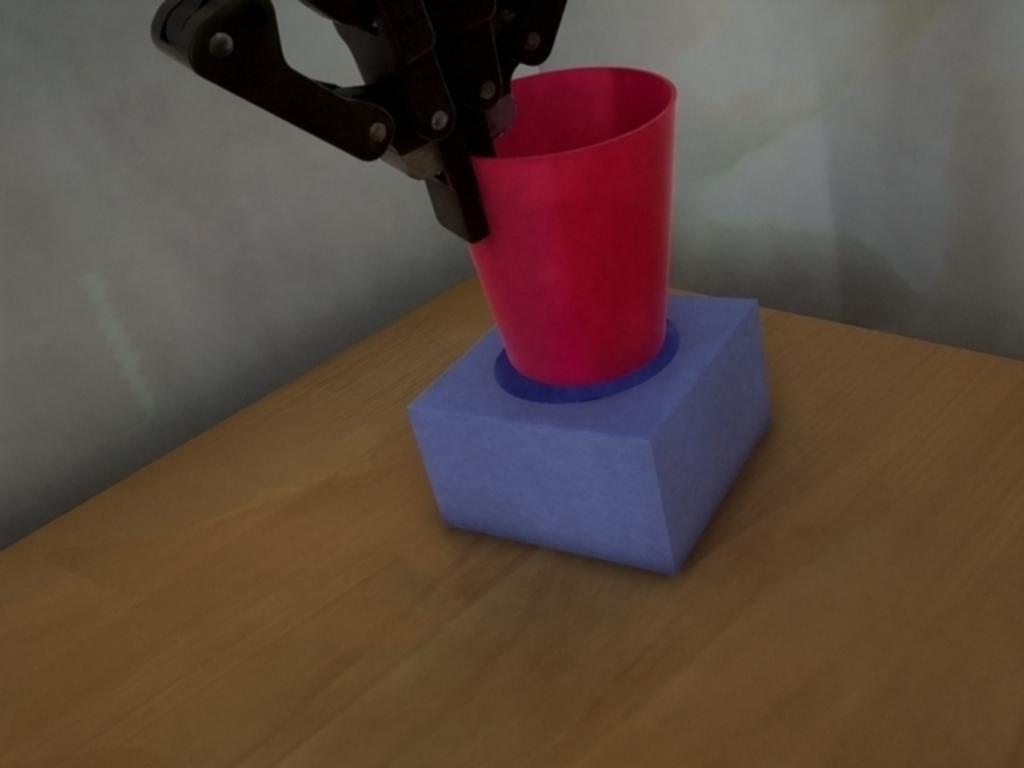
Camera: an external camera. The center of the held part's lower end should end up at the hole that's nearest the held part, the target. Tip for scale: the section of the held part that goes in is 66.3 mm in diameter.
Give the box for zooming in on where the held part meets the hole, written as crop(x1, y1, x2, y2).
crop(270, 0, 750, 480)
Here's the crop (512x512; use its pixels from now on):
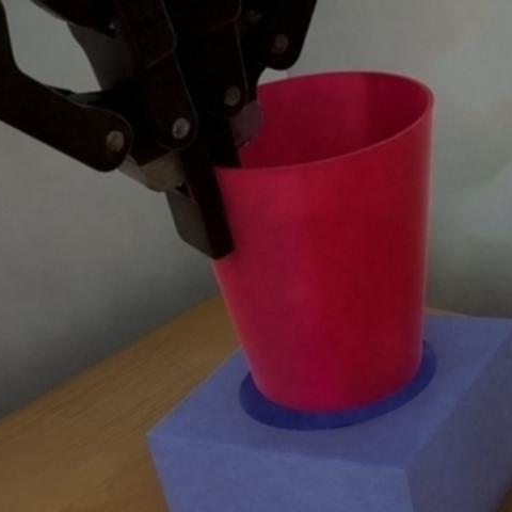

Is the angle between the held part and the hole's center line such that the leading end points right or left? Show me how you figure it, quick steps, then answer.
Leading end at (336, 363)
50 mm back along its center line: (315, 226)
If it were straight, that would be at (306, 223)
The difference has a component of 8.0 px right
At about 3.25 px/mm, that's 8.0 / 3.25 = 2.5 mm
Its upper end leans asin(2.5 / 50) = 3° that way, so its leading end points left
Final answer: left

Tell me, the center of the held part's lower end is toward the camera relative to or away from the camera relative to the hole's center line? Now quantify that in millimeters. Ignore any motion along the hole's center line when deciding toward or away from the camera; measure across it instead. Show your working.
Leading end at (336, 363), hole at (336, 375)
Gap along the axis ≈ 4.0 mm
Pushed straight in, it lands at (339, 373)
Its miss has a component of 1.2 px away from the camera
Scale that way ≈ 1.42 px/mm
Offset = 1.2 / 1.42 = 0.8 mm
Final answer: away, 0.8 mm

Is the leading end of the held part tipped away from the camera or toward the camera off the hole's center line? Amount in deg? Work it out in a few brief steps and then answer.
If it were straight, the held part would be seen about 62° from end-on
It's seen about 58° from end-on
Its upper end leans 62 - 58 = 4° toward the camera, so its leading end points away from the camera
Final answer: away, 4 degrees

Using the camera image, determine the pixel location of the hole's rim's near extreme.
(347, 426)

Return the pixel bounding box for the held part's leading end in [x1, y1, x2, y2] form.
[253, 319, 421, 412]

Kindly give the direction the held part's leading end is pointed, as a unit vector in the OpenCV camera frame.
[0.17, 0.82, 0.55]

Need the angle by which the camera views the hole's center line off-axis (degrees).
62 degrees
